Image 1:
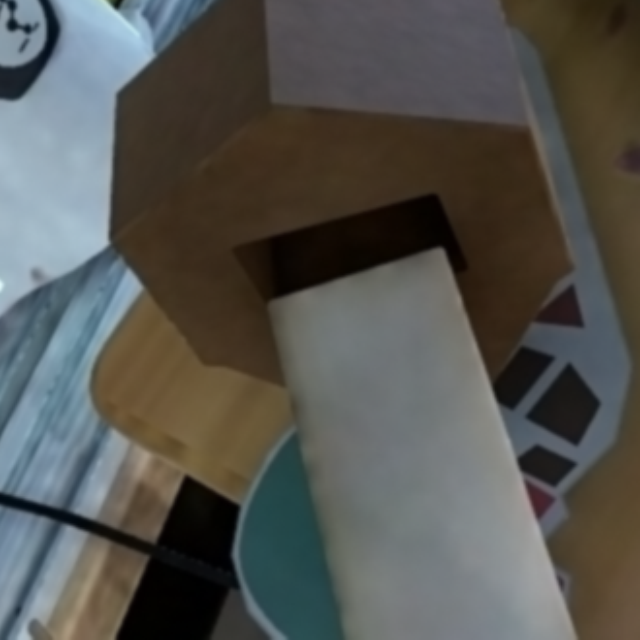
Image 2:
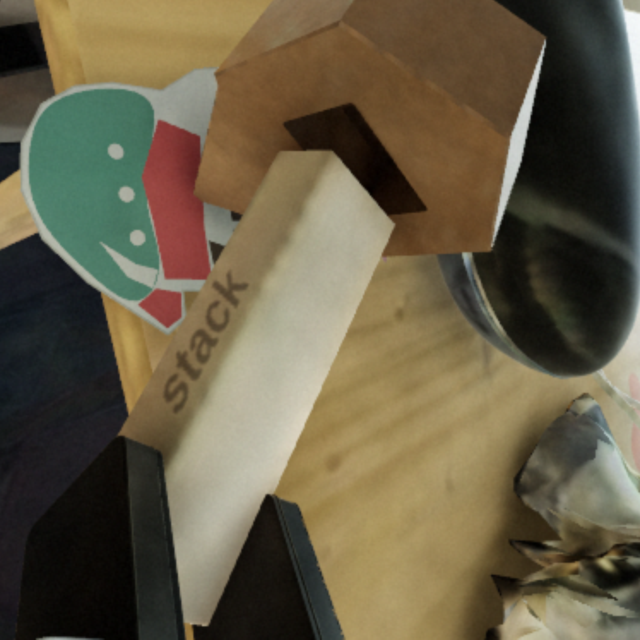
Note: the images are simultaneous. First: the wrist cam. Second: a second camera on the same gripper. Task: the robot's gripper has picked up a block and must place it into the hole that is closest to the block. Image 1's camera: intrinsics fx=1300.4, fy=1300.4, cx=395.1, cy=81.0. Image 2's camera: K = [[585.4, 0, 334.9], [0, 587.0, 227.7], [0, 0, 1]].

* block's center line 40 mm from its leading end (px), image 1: (447, 590)
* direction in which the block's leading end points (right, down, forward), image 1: [-0.26, -0.75, 0.61]
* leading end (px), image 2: (339, 188)
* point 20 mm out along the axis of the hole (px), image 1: (366, 387)
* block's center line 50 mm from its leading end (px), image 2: (214, 434)
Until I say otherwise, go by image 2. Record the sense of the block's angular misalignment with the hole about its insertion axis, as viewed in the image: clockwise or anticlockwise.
clockwise
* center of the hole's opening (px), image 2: (355, 167)
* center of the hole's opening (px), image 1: (352, 259)
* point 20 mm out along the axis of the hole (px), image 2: (313, 246)
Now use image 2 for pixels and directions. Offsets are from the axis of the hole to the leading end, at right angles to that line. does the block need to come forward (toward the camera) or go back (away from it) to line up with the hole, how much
forward, 1.9 mm
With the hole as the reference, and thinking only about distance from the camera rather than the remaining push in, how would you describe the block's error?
Further from the camera than the target
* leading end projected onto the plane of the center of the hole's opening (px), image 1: (360, 266)
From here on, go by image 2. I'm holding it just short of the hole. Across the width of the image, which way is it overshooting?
To the left.
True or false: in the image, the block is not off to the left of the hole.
False
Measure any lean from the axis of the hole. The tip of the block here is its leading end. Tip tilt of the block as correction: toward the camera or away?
As correction, the tip should be tilted 10° away from the camera.
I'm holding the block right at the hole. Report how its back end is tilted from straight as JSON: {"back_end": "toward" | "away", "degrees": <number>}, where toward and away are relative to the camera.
{"back_end": "away", "degrees": 10}
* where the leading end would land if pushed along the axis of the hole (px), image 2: (348, 170)
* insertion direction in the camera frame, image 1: [-0.11, -0.71, 0.69]
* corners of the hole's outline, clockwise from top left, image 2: (281, 122), (352, 102), (428, 211), (358, 218)
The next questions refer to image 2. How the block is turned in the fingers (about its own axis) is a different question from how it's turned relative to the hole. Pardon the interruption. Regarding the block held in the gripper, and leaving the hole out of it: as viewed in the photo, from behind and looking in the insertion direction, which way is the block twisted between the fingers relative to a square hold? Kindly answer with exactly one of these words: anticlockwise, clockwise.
clockwise
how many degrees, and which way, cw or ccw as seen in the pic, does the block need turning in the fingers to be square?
9° ccw
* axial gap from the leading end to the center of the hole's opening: 4.9 mm
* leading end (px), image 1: (363, 296)
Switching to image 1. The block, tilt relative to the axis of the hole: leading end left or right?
left
